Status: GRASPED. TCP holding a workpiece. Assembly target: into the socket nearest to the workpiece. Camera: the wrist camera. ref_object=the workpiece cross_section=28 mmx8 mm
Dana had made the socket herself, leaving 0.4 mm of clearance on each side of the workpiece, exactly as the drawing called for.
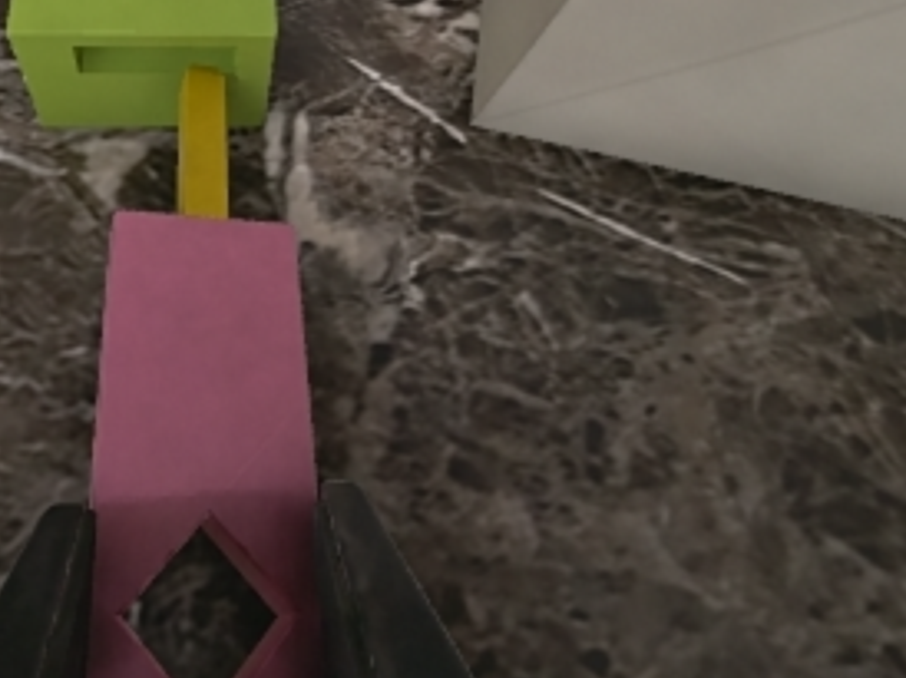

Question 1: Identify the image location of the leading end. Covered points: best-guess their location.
(201, 72)
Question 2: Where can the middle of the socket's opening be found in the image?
(156, 60)
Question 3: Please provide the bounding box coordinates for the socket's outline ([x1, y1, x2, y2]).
[72, 46, 238, 73]
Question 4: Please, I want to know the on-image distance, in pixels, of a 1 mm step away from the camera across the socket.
3.1
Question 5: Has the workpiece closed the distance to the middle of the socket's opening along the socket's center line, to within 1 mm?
yes
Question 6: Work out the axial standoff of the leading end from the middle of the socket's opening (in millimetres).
1
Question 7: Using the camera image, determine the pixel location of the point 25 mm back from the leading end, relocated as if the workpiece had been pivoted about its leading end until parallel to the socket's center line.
(201, 200)
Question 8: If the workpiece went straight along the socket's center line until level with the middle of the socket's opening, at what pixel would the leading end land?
(201, 68)
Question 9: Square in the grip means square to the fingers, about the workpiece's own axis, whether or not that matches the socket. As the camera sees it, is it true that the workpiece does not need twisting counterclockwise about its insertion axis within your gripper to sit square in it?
No
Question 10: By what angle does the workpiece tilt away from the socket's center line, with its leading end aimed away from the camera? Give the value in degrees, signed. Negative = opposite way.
+6
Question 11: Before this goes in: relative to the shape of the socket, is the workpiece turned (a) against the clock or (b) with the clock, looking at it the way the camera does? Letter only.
b
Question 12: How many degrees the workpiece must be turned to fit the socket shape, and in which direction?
11° counterclockwise
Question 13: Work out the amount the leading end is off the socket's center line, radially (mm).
8
